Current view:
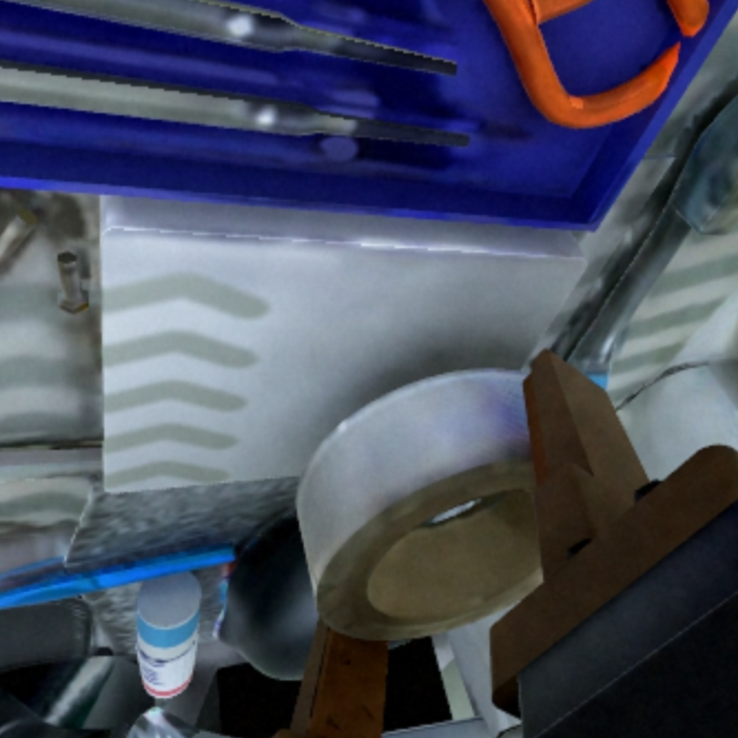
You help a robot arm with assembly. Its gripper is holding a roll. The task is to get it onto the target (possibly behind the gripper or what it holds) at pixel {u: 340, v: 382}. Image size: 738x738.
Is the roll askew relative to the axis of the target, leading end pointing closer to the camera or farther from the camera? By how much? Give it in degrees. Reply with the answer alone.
farther, 7°
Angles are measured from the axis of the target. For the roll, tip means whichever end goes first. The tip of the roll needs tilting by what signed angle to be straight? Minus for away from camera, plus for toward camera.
+7°
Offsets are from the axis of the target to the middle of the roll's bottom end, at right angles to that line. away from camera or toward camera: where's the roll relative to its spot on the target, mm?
away from camera, 16.8 mm
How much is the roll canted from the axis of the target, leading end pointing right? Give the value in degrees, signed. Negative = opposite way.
-2
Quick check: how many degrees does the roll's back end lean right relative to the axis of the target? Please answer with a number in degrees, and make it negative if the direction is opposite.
2
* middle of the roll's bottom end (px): [437, 469]
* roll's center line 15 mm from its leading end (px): [464, 537]
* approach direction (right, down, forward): [-0.31, -0.75, 0.58]
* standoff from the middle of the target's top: 14.0 mm
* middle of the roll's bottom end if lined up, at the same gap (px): [357, 448]
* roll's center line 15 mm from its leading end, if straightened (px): [462, 543]
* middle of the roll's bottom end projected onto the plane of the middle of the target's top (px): [417, 409]
